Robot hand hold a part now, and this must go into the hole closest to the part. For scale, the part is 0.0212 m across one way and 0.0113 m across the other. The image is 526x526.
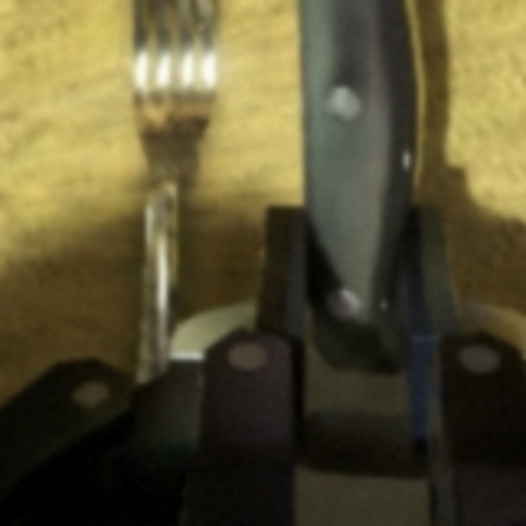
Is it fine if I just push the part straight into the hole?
No. Roll the part 2° counterclockwise, as seen from its tail end. Move the part 6.8 mm towards the camera. Then push it straight in.

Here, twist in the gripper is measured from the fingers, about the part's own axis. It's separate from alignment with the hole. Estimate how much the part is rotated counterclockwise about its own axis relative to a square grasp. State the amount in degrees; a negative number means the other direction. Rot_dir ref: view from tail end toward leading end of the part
-11

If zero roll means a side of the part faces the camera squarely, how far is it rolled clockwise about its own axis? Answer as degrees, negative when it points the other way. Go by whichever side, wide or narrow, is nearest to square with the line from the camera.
9

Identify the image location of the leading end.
[369, 359]

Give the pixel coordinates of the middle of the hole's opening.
[368, 443]

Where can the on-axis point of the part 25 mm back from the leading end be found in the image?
[368, 247]

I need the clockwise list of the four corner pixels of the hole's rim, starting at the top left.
[308, 408], [439, 417], [434, 482], [292, 470]

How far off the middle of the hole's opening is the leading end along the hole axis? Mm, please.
13.5 mm

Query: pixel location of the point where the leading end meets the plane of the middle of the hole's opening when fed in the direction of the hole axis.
[371, 416]
